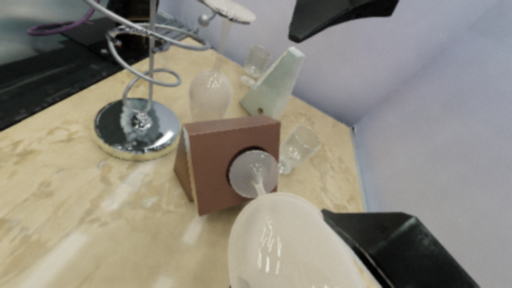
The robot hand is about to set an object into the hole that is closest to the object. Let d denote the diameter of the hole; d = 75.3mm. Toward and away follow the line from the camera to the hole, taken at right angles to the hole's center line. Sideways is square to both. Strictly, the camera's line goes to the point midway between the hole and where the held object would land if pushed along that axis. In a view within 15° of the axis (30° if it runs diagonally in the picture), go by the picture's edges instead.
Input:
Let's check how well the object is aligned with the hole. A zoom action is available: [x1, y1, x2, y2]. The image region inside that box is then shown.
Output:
[170, 28, 430, 288]
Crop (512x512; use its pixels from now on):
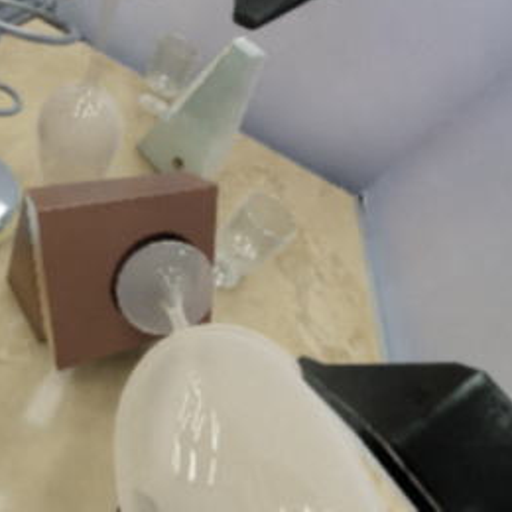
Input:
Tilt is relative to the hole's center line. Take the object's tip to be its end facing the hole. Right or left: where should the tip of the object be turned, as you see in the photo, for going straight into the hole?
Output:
left
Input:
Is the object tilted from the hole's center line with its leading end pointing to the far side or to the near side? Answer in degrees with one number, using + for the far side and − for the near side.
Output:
+17.9
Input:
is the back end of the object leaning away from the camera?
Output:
no
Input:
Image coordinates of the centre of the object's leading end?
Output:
[166, 288]
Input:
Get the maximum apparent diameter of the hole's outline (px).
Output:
100 px
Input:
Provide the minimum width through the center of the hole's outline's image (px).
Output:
78 px
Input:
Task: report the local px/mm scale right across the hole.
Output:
1.3
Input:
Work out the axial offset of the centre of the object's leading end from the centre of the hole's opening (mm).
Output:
15.2 mm
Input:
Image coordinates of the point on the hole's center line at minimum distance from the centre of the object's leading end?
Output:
[166, 288]
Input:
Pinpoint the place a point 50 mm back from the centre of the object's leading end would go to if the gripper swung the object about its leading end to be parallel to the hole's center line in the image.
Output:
[203, 325]
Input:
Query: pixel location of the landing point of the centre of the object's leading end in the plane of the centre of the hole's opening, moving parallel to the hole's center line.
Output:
[157, 279]
